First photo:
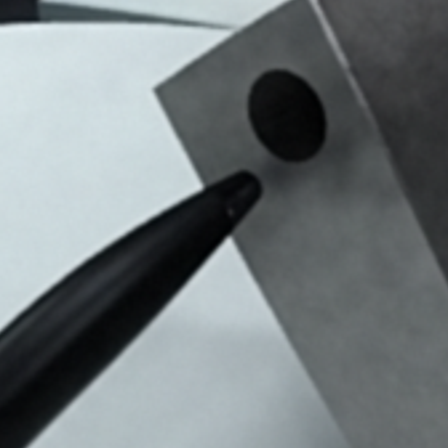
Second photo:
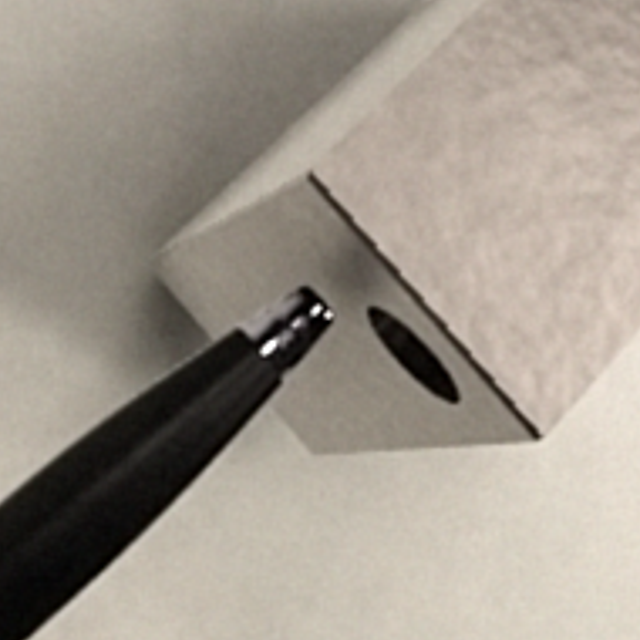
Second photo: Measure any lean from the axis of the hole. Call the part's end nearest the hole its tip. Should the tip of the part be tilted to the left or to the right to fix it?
The tip should be tilted to the left.
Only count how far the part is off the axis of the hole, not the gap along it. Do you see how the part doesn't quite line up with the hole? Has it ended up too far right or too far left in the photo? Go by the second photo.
It's ended up too far left.
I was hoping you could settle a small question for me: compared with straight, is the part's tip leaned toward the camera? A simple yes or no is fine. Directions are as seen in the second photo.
Yes
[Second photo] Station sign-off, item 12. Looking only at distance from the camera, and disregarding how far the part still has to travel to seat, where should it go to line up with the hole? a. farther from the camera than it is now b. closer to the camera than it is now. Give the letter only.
b
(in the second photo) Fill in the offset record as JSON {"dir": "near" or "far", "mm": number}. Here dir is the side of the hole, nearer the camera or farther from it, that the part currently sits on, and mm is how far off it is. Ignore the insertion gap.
{"dir": "far", "mm": 3.4}
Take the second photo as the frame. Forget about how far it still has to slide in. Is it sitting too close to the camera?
No
